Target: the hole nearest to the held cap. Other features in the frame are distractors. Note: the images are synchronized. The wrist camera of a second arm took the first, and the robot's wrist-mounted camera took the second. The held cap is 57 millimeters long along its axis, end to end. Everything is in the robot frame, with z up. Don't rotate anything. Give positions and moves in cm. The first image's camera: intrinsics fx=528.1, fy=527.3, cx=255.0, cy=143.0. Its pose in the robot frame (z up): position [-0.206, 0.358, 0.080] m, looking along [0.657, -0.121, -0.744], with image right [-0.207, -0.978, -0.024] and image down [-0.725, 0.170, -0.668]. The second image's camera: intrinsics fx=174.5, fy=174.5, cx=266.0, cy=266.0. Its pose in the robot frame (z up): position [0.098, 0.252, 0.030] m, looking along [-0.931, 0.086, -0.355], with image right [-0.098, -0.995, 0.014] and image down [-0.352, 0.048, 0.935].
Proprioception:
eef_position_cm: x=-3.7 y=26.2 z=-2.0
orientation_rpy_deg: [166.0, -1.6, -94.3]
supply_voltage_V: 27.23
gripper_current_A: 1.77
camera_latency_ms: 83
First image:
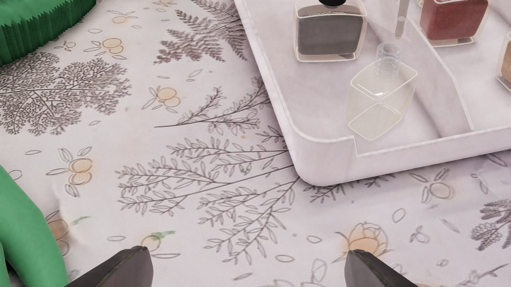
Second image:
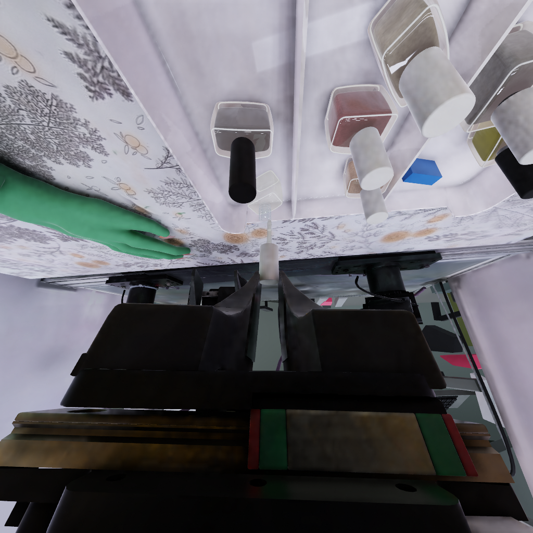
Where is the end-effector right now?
x=-3.7 y=26.2 z=-2.0
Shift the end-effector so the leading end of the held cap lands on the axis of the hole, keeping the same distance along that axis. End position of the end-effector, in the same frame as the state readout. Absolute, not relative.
x=-4.0 y=26.6 z=-2.0
